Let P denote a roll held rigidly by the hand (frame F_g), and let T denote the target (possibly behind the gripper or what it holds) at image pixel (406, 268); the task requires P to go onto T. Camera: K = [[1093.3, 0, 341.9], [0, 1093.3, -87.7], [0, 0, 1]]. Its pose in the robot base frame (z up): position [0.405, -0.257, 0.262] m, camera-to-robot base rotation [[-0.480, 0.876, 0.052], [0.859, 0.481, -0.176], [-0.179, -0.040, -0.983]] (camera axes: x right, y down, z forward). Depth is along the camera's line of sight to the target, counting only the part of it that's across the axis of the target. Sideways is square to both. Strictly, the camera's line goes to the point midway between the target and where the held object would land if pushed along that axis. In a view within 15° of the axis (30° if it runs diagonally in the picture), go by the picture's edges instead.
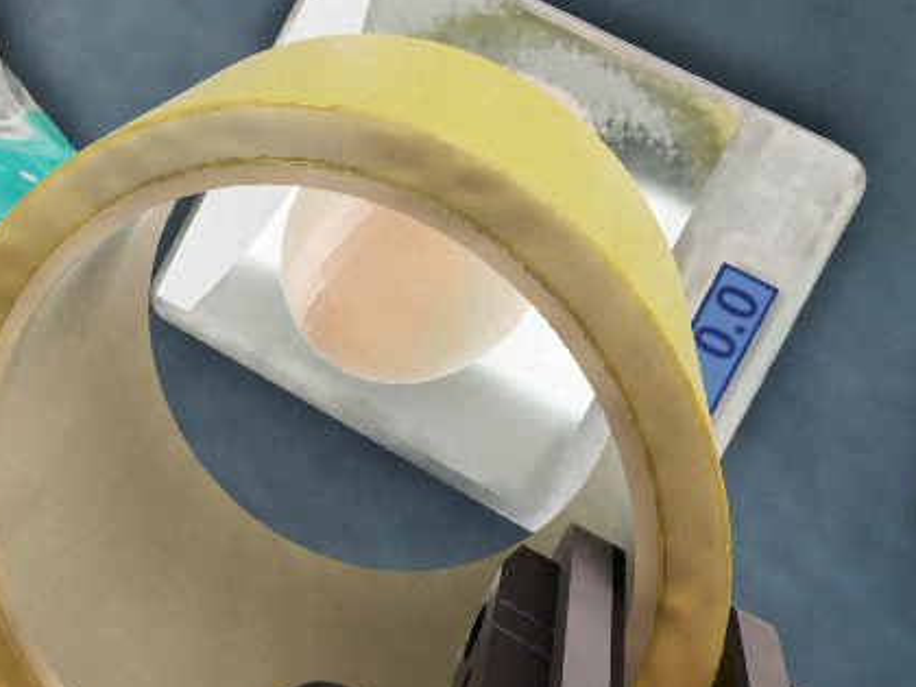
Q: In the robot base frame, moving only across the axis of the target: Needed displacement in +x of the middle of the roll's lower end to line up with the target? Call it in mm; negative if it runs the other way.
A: -9.2
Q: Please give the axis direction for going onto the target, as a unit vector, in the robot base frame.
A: [0.00, 0.00, -1.00]
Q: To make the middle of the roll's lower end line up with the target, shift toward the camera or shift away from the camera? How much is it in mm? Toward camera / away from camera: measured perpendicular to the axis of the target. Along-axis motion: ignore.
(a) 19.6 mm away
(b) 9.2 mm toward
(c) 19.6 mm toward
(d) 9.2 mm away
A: b
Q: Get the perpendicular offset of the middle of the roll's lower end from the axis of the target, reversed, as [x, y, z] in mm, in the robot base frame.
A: [-9.2, -0.5, 0.0]
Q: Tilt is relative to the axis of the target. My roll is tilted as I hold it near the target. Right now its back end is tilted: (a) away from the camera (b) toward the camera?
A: a
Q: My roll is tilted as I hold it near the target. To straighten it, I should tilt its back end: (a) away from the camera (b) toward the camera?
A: b
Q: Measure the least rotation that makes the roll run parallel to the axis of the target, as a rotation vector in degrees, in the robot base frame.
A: [0, -6, 0]
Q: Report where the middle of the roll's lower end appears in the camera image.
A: (374, 334)
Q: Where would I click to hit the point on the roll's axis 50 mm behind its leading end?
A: (294, 505)
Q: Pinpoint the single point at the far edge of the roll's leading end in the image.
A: (262, 588)
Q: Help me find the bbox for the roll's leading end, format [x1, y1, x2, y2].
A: [93, 32, 692, 631]
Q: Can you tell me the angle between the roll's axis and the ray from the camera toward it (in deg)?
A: 26°
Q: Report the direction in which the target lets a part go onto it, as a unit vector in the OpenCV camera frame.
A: [0.18, 0.04, 0.98]
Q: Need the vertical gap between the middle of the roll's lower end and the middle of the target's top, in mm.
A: 10.5 mm
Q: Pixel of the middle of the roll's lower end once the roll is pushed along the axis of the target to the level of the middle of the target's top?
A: (383, 314)
